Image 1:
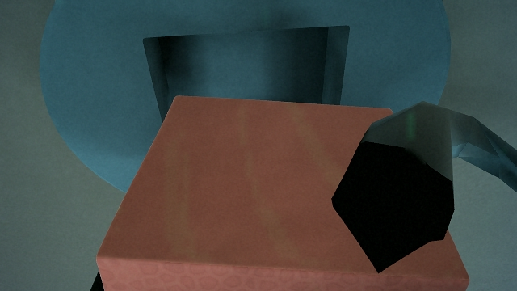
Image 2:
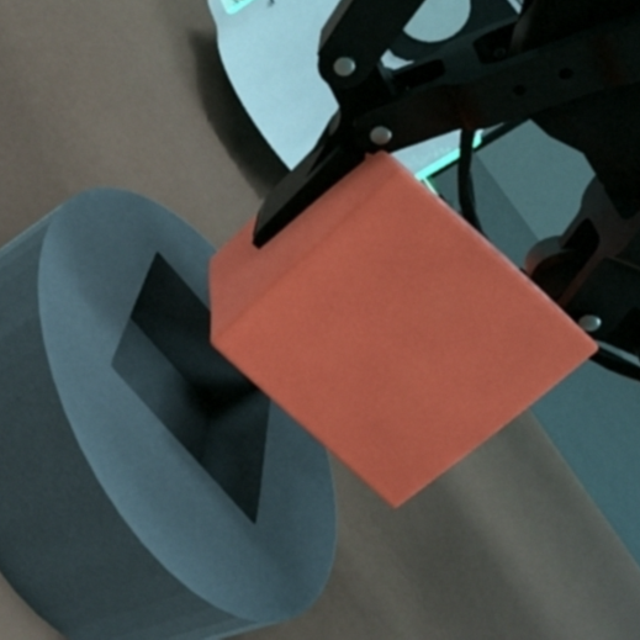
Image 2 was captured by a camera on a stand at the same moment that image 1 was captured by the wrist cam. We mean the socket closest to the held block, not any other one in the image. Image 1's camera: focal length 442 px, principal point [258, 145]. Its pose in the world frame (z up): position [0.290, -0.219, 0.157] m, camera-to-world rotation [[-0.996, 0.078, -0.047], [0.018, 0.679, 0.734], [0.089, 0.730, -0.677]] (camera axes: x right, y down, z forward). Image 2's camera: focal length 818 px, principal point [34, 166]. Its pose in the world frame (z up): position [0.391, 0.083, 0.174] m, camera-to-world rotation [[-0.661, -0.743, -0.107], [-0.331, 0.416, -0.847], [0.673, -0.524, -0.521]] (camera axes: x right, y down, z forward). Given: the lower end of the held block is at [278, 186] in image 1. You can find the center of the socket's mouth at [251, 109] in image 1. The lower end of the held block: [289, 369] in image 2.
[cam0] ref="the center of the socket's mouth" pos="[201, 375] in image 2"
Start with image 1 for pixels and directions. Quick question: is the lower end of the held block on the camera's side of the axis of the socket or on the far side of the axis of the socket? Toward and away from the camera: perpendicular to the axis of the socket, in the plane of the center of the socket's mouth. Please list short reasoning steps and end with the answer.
Image 1: leading end at [278, 186], socket at [251, 109]
Image 2: leading end at [289, 369], socket at [201, 375]
Let g be the gap along the axis, d the offset away from image 1's camera, and s the offset to the right in image 1
s ≈ 5.3 mm
In image 1 it looks 24.8 mm out along the axis: 0.68 g + 0.74 d - 0.02 s = 24.8
In image 2 it looks 22.4 mm out along the axis: 0.87 g - 0.41 d + 0.27 s = 22.4
Solving: g = 27.9 mm, d = 8.0 mm
Final answer: Far side
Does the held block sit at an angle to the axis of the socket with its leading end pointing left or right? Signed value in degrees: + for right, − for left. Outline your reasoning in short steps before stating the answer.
Leading end at [278, 186]
30 mm back along its center line: [276, 259]
If it were straight, that would be at [292, 276]
The difference has a component of 13.7 px left
At about 3.85 px/mm, that's 13.7 / 3.85 = 3.6 mm
Its rear end leans asin(3.6 / 30) = 7° that way, so its leading end points right
Final answer: 7
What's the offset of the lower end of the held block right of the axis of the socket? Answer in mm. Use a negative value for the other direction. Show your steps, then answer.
Leading end at [278, 186], socket at [251, 109]
Gap along the axis ≈ 28.0 mm
Pushed straight in, it lands at [269, 124]
Its miss has a component of 15.4 px right
Scale that way ≈ 2.88 px/mm
Offset = 15.4 / 2.88 = 5.3 mm
Final answer: 5.3
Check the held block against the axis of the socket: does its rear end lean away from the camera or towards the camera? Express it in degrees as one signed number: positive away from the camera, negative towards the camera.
-15
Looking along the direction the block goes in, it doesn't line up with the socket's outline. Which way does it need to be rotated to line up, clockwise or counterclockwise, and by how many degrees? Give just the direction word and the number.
counterclockwise 3
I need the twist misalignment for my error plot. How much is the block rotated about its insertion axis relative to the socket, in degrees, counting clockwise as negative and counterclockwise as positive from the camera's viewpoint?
-3°
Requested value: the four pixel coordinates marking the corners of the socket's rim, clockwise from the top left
[141, 38], [353, 24], [332, 160], [174, 173]
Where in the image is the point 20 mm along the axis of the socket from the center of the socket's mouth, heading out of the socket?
[256, 152]
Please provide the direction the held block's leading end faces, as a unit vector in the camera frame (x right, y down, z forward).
[0.06, -0.54, 0.84]
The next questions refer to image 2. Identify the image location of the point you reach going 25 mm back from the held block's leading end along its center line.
[357, 309]
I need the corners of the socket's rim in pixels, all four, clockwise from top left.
[156, 249], [274, 383], [255, 526], [109, 365]
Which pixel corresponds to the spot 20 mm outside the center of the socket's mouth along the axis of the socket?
[255, 348]
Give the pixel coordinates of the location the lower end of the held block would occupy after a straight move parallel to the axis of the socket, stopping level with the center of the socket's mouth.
[210, 406]
